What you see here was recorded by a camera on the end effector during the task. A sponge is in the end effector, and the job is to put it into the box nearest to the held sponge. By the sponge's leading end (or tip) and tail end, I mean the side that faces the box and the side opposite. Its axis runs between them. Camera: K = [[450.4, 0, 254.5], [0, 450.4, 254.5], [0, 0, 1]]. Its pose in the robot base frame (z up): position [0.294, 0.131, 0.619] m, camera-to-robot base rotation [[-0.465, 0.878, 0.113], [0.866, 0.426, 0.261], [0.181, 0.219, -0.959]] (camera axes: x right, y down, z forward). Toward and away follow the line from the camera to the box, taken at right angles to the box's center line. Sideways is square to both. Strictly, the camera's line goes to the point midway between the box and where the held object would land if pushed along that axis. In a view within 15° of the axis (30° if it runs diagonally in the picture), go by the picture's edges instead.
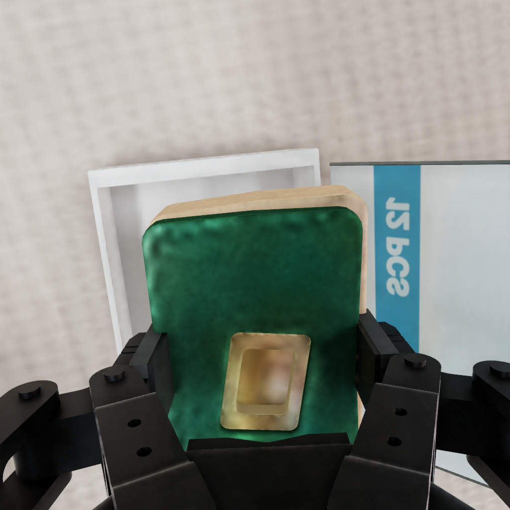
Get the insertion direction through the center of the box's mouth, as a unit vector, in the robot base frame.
[0.00, 0.00, -1.00]
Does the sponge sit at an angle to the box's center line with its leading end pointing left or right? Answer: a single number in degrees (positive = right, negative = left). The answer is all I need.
11
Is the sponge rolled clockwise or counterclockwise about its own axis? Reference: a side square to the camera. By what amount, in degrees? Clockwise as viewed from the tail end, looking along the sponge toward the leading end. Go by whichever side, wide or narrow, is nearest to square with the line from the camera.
Counterclockwise, 1 degree
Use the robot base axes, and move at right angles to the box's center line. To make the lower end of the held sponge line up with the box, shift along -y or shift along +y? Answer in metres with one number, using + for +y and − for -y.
-0.009
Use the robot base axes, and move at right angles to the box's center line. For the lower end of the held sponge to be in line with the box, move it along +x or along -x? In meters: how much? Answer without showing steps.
+x, 0.006 m
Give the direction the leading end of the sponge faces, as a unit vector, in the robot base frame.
[-0.14, 0.12, -0.98]
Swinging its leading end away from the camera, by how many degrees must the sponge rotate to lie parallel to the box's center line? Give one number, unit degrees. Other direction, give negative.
0
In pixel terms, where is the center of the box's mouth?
(226, 323)
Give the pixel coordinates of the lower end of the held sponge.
(259, 337)
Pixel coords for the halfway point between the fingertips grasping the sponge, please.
(262, 342)
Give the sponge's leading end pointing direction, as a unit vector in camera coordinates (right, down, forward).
[-0.01, -0.29, 0.96]
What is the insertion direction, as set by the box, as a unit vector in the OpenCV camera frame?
[-0.18, -0.22, 0.96]
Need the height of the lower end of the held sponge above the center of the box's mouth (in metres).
0.020 m
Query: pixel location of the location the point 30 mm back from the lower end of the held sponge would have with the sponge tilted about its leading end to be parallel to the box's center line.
(277, 374)
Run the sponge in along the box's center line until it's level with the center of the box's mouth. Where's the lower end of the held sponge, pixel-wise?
(250, 319)
